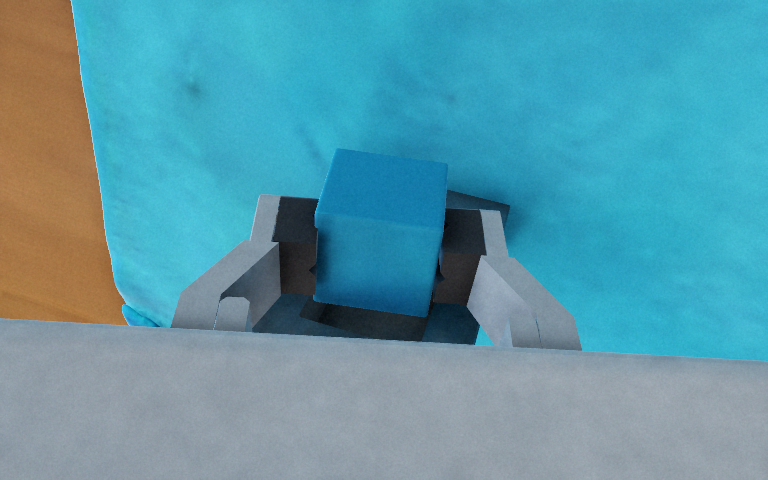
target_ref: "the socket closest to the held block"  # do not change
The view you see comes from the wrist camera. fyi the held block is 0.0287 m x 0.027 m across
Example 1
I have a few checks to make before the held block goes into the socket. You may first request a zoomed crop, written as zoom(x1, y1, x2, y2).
zoom(200, 150, 490, 440)
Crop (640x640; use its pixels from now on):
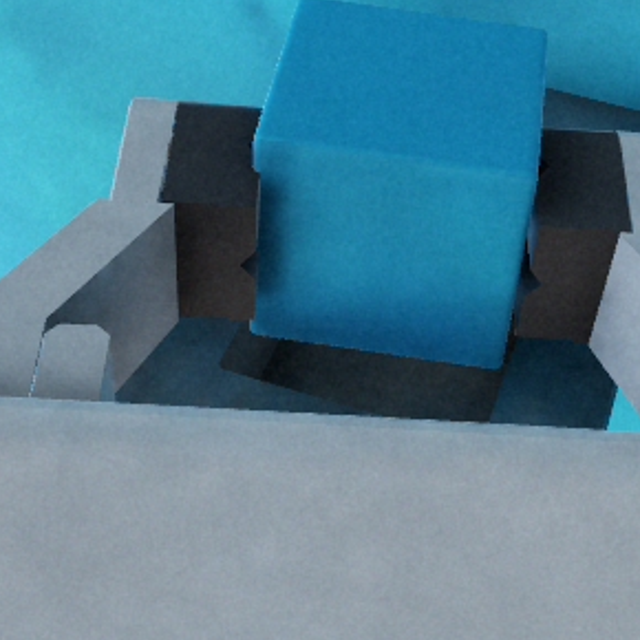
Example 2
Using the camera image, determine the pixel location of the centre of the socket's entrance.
[385, 318]
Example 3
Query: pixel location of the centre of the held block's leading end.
[389, 272]
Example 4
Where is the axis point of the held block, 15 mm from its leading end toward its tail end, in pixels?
[399, 176]
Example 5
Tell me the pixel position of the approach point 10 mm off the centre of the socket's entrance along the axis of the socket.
[392, 257]
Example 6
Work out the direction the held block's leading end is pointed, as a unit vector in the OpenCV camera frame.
[-0.09, 0.75, 0.66]
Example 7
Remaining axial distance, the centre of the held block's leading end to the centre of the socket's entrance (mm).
5.7 mm
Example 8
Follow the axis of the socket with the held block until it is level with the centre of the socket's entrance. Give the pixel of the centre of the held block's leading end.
[385, 306]
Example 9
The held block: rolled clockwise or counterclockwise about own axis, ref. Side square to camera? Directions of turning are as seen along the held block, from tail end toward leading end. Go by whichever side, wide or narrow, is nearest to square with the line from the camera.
Clockwise
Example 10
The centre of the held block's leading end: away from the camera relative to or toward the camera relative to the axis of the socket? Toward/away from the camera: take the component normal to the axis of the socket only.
Away
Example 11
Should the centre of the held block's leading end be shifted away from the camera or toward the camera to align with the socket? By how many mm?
1.9 mm toward
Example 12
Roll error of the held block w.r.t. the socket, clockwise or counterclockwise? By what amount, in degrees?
10.2° counterclockwise
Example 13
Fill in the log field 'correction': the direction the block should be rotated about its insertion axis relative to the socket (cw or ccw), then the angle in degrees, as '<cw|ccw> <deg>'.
cw 10.2
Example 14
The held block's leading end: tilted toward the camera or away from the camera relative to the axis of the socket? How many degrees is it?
0.8° away
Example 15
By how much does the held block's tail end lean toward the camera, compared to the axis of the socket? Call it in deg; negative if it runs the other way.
0.8
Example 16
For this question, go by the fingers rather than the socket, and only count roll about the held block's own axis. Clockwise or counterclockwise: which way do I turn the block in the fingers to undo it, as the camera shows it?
counterclockwise
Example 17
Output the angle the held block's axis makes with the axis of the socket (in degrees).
0.9
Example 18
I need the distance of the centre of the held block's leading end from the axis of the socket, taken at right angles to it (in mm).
2.0
